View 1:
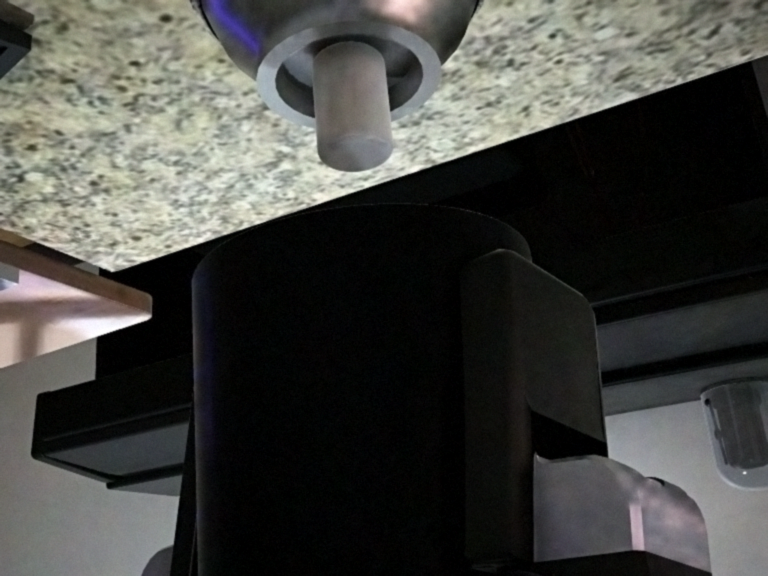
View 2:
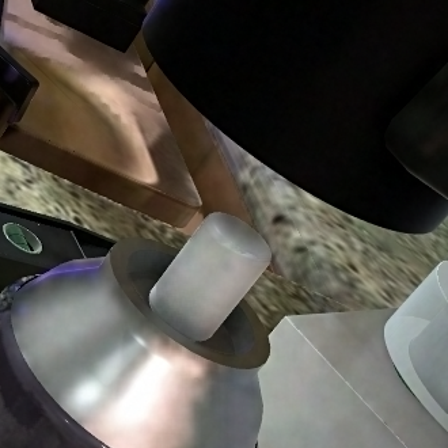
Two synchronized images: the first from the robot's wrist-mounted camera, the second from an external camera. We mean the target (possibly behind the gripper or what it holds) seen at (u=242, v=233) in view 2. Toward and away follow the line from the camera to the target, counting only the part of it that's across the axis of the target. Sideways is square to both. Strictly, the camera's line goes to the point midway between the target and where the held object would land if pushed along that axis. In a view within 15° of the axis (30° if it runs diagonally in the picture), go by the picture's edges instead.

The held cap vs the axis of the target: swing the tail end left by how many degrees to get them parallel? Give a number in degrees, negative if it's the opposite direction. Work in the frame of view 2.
0
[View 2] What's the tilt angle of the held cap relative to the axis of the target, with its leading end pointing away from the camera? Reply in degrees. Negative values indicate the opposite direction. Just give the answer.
0
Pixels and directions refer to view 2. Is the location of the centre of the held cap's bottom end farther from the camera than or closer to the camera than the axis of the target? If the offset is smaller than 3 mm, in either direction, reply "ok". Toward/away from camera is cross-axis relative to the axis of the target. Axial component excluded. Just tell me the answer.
ok
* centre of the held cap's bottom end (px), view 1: [362, 278]
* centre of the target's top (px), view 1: [356, 156]
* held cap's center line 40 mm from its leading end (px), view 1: [388, 549]
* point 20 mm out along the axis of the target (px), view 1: [366, 275]
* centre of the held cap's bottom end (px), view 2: [291, 117]
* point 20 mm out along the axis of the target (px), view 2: [323, 129]
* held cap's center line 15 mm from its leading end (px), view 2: [355, 31]
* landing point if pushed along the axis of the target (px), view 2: [218, 214]
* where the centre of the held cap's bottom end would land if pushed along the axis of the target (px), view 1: [353, 171]
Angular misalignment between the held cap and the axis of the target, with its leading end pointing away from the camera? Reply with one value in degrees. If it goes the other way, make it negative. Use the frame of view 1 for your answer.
0
